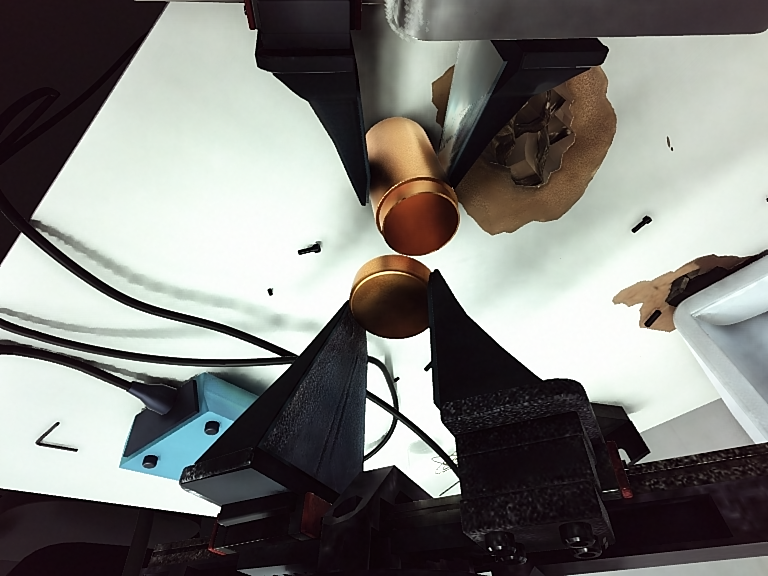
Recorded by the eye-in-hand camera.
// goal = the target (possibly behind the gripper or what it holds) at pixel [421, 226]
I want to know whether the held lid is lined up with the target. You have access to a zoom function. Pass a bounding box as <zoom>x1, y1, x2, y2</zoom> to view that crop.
<zoom>250, 110, 500, 360</zoom>
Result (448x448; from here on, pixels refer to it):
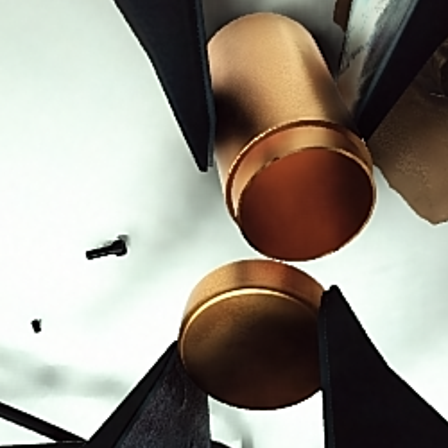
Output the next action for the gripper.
Swing the held lid's tail end 11 degrees to the right and 12 degrees further from the camera, pivoting on its leading end. Move the held lid 17 mm to the right and 15 mm nearer to the camera. Then push it straight on.
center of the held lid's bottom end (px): [260, 323]
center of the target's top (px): [307, 207]
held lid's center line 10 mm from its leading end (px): [257, 353]
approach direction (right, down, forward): [-0.15, -0.70, 0.70]
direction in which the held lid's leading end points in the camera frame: [0.08, -0.60, 0.80]
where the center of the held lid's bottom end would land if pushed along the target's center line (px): [249, 277]
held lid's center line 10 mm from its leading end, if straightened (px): [268, 358]
